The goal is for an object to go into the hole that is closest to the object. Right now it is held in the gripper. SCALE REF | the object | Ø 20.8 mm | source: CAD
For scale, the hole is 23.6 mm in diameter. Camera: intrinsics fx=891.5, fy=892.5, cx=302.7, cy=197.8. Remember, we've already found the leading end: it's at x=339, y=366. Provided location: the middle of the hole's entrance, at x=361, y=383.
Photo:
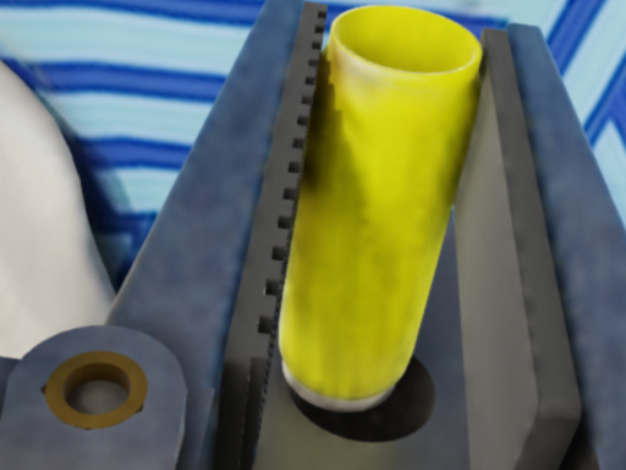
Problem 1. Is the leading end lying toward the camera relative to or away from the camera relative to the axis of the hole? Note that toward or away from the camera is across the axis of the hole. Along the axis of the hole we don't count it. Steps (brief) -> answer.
Leading end at x=339, y=366, hole at x=361, y=383
Gap along the axis ≈ 0.8 mm
Pushed straight in, it lands at x=338, y=370
Its miss has a component of 7.8 px away from the camera
Scale that way ≈ 4.44 px/mm
Offset = 7.8 / 4.44 = 1.8 mm
So: away

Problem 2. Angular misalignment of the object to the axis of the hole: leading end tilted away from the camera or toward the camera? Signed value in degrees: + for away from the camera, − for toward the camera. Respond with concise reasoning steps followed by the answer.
Leading end at x=339, y=366
50 mm back along its center line: x=395, y=90
If it were straight, that would be at x=398, y=79
The difference has a component of 11.1 px toward the camera
At about 3.35 px/mm, that's 11.1 / 3.35 = 3.3 mm
Its tail end leans asin(3.3 / 50) = 4° that way, so its leading end points away from the camera
So: 4

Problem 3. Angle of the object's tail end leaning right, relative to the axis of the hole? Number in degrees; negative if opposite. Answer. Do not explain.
0

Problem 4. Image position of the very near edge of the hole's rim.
x=349, y=439

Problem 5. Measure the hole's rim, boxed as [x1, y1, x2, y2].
[285, 332, 435, 442]

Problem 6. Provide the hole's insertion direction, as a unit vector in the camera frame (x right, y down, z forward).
[-0.13, 0.83, 0.54]

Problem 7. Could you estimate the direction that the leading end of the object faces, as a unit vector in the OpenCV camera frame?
[-0.11, 0.80, 0.59]

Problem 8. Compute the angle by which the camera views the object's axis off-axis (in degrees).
43 degrees

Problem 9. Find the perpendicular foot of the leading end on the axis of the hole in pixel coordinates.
x=361, y=379

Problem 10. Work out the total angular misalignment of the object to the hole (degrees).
4 degrees
